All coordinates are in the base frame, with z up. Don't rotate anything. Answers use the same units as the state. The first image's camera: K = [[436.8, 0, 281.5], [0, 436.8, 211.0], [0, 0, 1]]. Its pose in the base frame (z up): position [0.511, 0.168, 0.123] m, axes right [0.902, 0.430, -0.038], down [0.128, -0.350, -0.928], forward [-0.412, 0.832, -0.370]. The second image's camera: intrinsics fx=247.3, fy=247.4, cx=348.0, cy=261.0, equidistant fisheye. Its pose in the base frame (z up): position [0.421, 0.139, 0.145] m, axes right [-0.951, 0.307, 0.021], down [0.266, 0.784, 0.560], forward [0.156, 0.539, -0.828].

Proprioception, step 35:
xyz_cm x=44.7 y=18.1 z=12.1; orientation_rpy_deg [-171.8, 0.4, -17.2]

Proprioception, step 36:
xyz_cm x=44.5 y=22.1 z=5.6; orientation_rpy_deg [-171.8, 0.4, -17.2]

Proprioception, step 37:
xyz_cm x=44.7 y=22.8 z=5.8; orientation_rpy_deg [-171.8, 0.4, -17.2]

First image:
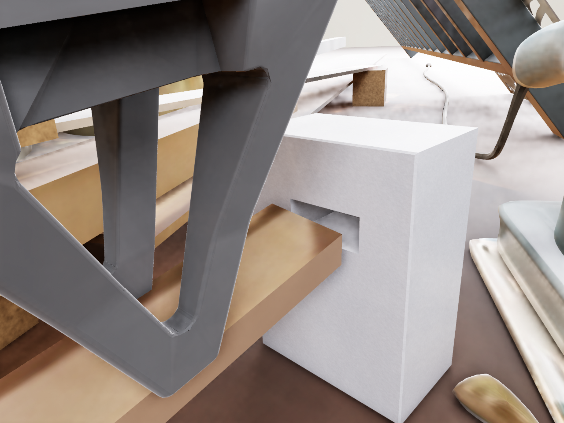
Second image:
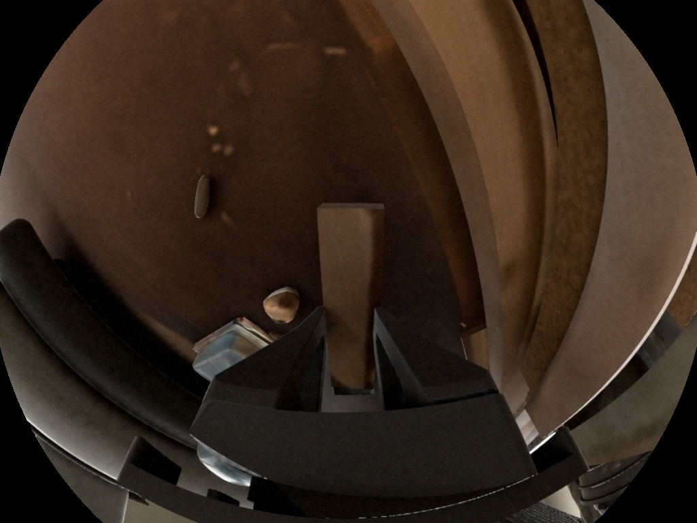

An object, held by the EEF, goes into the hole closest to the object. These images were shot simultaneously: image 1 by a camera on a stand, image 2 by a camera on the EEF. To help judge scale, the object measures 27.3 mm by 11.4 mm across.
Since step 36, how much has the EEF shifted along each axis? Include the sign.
x=0.2 y=0.7 z=0.2

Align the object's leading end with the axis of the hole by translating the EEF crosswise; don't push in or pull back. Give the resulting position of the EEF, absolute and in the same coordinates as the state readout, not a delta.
x=44.7 y=22.8 z=5.8
